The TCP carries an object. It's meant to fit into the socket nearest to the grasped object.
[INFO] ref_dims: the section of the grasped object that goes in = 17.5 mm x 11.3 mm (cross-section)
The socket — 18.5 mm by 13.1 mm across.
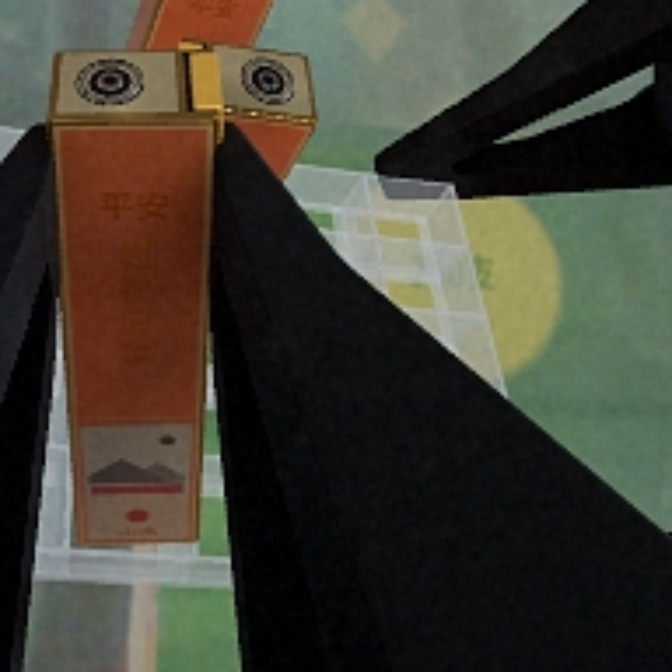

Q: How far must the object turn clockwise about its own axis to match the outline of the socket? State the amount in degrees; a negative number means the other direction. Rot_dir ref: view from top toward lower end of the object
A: -1

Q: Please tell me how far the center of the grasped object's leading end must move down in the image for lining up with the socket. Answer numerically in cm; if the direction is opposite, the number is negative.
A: -0.2

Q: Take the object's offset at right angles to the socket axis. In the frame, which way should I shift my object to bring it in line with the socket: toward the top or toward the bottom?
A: top

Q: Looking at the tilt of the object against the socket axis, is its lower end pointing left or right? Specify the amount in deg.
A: right, 13°

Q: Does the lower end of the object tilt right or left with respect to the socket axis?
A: right

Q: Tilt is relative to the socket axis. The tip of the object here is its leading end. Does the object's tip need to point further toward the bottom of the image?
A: No

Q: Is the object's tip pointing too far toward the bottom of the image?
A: Yes
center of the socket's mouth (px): (132, 500)
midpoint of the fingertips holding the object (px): (134, 165)
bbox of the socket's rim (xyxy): [69, 449, 192, 554]
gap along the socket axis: 0.5 cm
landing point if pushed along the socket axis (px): (130, 516)
